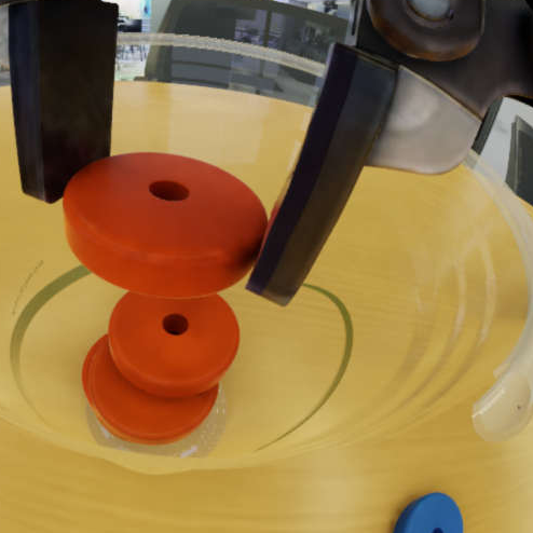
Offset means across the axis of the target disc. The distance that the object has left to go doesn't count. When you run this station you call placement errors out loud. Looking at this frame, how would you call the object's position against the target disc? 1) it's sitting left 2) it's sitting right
1
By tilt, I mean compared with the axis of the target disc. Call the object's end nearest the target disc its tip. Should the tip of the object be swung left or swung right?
It should be swung right.
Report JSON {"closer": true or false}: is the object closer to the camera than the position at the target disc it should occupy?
{"closer": true}
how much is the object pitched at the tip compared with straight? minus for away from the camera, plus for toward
+2.3°
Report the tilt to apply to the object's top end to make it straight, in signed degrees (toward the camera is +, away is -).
+2.3°
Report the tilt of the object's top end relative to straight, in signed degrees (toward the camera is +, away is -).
-2.3°
